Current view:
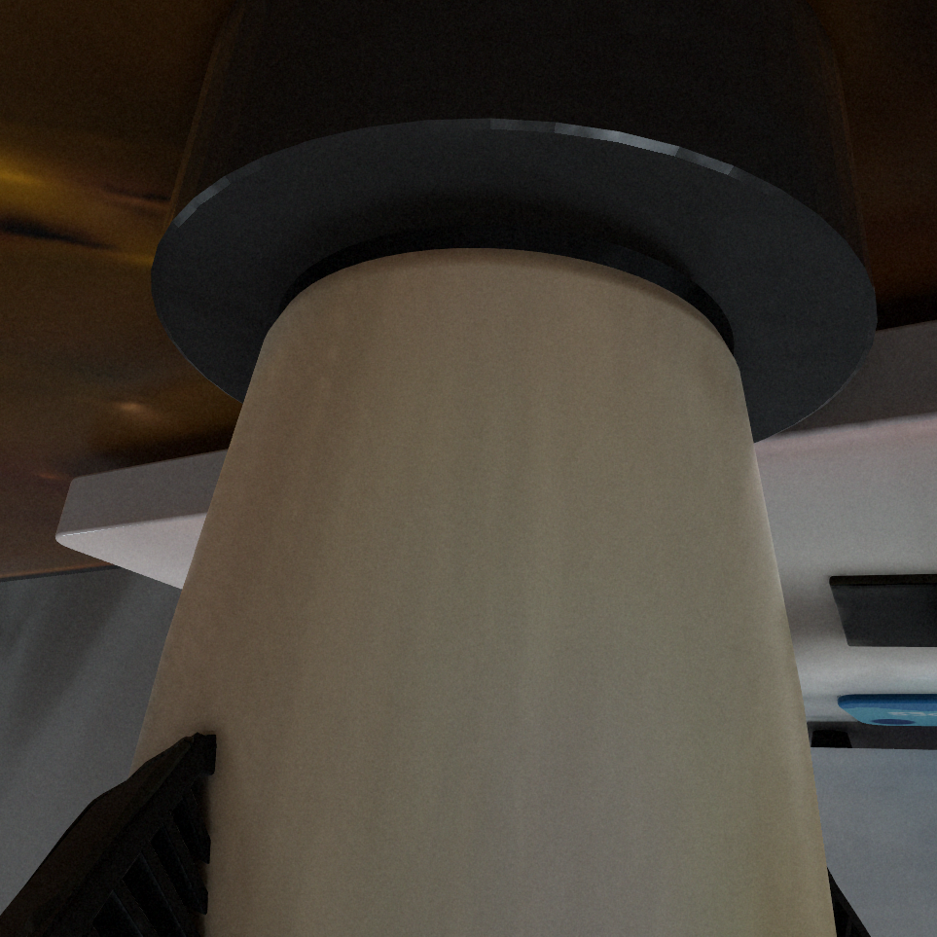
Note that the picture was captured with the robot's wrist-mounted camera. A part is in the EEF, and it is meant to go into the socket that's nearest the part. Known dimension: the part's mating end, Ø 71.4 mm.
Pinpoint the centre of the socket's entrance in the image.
(499, 355)

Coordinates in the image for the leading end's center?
(497, 359)

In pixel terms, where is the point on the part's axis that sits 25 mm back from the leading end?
(486, 525)

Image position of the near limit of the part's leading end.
(505, 238)

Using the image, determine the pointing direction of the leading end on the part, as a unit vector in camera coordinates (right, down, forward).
[0.09, -0.87, 0.48]

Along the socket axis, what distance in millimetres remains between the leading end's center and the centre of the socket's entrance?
8.5 mm

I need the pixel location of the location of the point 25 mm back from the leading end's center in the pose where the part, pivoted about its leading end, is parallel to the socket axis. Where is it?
(486, 524)

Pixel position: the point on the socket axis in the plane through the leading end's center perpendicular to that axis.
(496, 402)

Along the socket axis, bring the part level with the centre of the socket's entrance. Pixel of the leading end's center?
(500, 310)

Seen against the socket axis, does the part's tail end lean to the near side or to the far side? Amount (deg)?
1 deg to the far side

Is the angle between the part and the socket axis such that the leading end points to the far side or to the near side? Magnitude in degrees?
1 deg to the near side

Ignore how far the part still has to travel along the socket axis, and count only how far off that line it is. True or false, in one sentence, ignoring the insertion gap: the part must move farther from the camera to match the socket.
True, it must move farther from the camera.

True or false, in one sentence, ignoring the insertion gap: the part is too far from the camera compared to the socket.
False, it is not too far from the camera.

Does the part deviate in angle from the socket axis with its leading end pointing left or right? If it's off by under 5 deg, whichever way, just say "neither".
neither

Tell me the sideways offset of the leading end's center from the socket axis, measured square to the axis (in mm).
14.7
